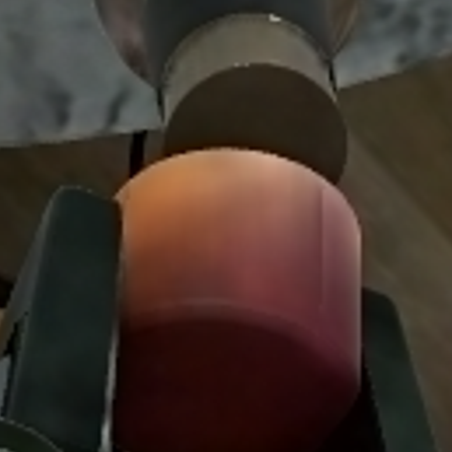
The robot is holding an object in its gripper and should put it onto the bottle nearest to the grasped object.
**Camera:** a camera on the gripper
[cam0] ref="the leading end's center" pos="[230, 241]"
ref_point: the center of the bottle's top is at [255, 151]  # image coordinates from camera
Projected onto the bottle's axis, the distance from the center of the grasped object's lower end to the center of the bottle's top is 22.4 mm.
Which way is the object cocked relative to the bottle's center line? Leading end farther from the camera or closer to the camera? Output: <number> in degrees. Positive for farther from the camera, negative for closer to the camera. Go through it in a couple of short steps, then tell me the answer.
Leading end at [230, 241]
10 mm back along its center line: [223, 321]
If it were straight, that would be at [235, 293]
The difference has a component of 30.3 px farther from the camera
At about 9.52 px/mm, that's 30.3 / 9.52 = 3.2 mm
Its back end leans asin(3.2 / 10) = 19° that way, so its leading end points closer to the camera
Final answer: -19
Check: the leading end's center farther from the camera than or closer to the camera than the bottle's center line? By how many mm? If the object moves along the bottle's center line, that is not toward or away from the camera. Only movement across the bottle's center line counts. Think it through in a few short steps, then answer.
Leading end at [230, 241], bottle at [255, 151]
Gap along the axis ≈ 22.4 mm
Pushed straight on, it lands at [222, 151]
Its miss has a component of 4.2 px closer to the camera
Scale that way ≈ 8.04 px/mm
Offset = 4.2 / 8.04 = 0.5 mm
Final answer: Closer, 0.5 mm
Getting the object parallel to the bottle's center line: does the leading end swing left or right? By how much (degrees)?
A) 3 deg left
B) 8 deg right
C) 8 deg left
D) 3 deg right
C
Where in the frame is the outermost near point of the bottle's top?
[245, 63]
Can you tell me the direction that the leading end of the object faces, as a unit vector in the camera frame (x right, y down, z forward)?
[0.09, -0.71, 0.70]
